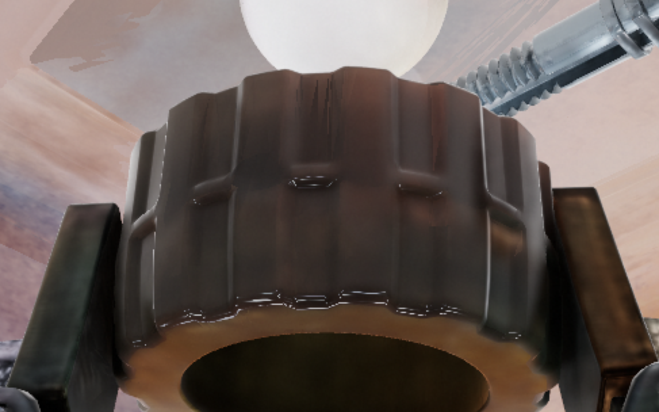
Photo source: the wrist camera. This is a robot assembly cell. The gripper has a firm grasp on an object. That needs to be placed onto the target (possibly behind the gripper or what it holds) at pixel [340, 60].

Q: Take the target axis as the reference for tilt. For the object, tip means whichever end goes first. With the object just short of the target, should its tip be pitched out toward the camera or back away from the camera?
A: Back away from the camera

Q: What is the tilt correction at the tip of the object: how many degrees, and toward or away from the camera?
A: 7° away from the camera

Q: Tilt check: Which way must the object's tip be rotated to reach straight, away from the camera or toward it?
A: The tip must be rotated 7° away from the camera.

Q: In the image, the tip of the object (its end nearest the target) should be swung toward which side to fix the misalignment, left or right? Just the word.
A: right
